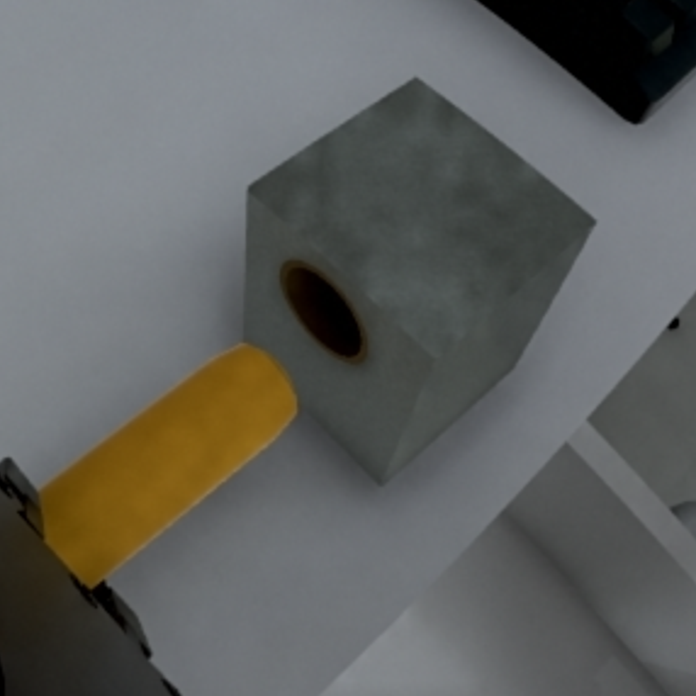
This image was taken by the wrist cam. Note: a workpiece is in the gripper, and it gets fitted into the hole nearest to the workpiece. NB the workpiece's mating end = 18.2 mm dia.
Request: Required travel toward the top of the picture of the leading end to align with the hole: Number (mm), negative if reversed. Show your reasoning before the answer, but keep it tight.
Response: Leading end at (275, 373), hole at (322, 312)
Gap along the axis ≈ 14.6 mm
Pushed straight in, it lands at (333, 327)
Its miss has a component of 18.6 px toward the bottom of the picture
Scale that way ≈ 5.47 px/mm
Offset = 18.6 / 5.47 = 3.4 mm
Answer: +3.4

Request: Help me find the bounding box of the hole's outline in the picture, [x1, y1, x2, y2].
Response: [285, 267, 361, 356]

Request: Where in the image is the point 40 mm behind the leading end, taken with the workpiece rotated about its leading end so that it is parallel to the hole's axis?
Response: (99, 513)
